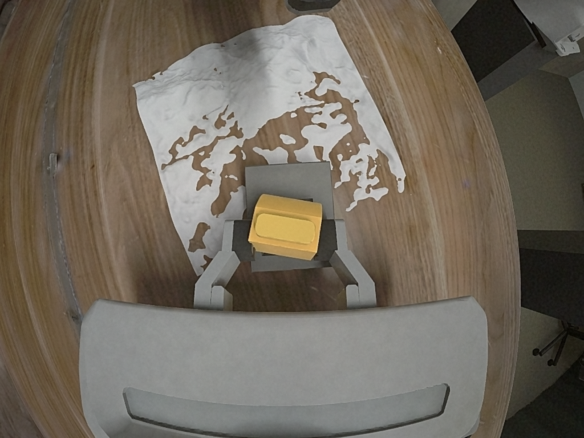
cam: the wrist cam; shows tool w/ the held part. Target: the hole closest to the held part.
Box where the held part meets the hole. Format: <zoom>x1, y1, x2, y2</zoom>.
<zoom>250, 160, 360, 270</zoom>
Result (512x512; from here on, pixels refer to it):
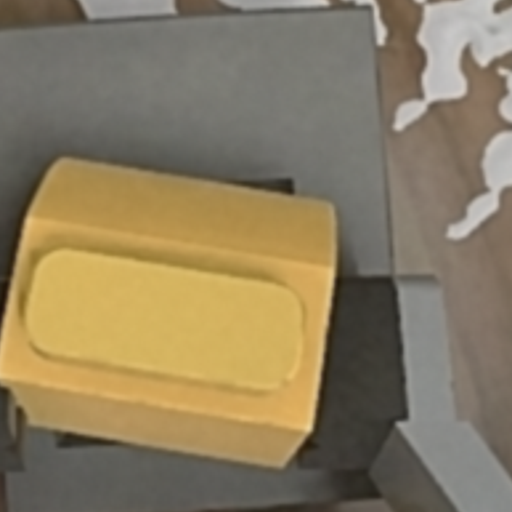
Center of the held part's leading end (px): (174, 321)
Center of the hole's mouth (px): (174, 313)
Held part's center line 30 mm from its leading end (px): (178, 246)
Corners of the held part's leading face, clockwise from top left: (72, 181), (319, 222), (282, 468), (23, 423)
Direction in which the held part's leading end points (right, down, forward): [-0.03, 0.28, 0.96]
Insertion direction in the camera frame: [-0.02, 0.02, 1.00]

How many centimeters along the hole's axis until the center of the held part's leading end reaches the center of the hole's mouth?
Unclear when looking along the axis: roughly 0 to 1.6 cm. A look from the side would help.
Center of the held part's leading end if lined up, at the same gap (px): (174, 314)
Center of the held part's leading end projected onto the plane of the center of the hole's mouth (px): (174, 319)

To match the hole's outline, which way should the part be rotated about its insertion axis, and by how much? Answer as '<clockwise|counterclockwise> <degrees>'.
counterclockwise 14

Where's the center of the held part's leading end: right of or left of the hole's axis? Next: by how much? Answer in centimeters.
0.0 cm

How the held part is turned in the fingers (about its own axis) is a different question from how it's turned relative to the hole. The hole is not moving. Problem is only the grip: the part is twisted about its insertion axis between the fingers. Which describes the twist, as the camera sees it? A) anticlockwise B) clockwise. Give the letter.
B

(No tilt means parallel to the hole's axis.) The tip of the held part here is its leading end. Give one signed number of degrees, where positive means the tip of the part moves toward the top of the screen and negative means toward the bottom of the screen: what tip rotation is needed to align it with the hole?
15

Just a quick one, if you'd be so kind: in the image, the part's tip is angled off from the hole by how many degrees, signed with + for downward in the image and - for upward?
+15°
